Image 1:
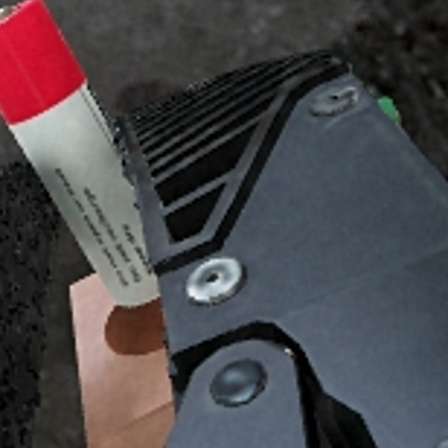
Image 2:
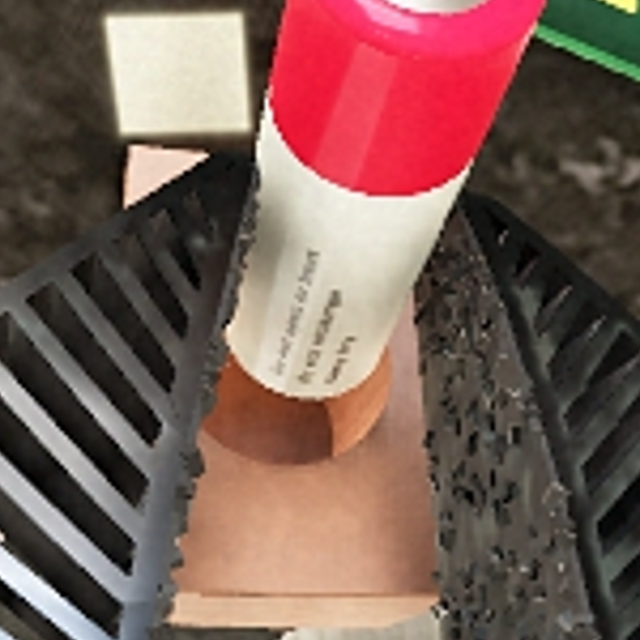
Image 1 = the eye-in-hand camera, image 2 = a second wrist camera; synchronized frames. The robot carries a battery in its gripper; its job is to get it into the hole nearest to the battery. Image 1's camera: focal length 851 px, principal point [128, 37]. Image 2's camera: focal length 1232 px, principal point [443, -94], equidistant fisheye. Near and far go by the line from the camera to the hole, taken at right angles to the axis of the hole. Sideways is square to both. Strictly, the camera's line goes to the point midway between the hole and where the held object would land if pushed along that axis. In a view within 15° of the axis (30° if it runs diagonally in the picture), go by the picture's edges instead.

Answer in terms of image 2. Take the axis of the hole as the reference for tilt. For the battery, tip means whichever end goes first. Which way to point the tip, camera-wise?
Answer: Away from the camera.
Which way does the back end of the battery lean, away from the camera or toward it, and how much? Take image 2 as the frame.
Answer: Away from the camera, 5 degrees.
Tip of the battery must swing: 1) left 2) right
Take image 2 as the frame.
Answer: 1
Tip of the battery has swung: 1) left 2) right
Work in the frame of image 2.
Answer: 2
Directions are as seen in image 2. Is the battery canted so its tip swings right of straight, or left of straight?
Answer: Right
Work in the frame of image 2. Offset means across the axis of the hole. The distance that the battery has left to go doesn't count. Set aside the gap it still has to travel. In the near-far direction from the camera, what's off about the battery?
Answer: It's too far from the camera.
